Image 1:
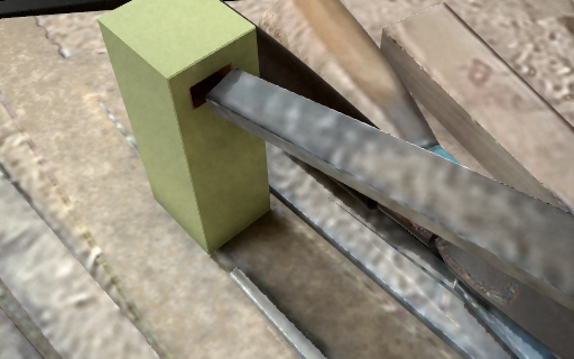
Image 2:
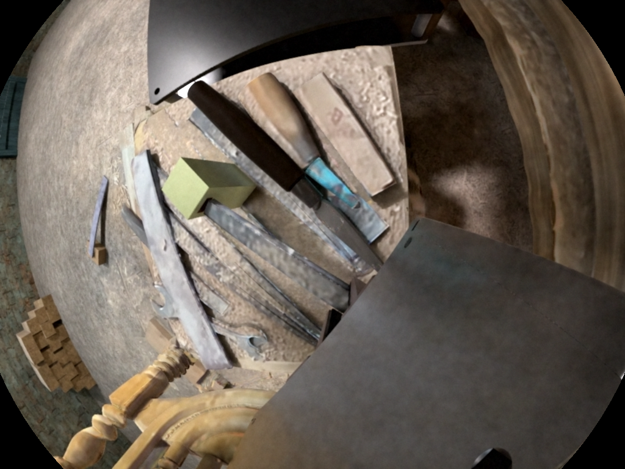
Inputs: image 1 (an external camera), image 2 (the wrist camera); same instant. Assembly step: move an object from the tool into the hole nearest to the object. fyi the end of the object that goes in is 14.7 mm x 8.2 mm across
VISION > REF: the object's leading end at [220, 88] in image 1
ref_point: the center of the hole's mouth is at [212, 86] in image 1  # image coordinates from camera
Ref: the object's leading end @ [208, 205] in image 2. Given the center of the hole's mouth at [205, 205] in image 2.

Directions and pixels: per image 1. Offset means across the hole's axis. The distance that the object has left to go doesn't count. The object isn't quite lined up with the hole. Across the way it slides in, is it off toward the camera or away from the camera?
away
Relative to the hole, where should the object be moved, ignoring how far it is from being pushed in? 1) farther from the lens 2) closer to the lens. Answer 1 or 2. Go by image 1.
2
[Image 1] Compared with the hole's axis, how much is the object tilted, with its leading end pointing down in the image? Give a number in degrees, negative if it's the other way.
+11
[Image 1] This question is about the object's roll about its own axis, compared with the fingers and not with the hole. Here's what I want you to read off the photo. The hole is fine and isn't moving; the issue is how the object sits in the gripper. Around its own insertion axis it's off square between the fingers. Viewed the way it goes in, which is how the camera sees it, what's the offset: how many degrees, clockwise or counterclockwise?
14 degrees counterclockwise
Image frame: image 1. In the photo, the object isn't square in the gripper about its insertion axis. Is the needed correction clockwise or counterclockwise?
Clockwise
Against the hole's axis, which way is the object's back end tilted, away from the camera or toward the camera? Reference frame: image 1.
Away
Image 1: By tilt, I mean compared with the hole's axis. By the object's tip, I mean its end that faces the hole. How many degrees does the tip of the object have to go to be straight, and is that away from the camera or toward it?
4°, away from the camera
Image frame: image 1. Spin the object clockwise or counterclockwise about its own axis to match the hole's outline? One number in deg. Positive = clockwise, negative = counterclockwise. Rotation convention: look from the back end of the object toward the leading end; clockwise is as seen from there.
+12
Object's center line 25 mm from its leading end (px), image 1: [286, 120]
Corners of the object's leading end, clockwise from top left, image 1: [230, 64], [236, 80], [211, 111], [204, 96]
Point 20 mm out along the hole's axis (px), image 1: [253, 120]
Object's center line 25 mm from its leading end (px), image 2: [231, 221]
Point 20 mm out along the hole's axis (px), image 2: [221, 222]
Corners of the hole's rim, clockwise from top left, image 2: [206, 198], [213, 197], [203, 211], [197, 213]
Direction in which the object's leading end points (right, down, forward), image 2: [-0.84, -0.54, 0.05]
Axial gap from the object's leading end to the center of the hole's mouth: 2.3 mm
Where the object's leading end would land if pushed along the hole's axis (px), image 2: [206, 203]
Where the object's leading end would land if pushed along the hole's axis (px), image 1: [216, 84]
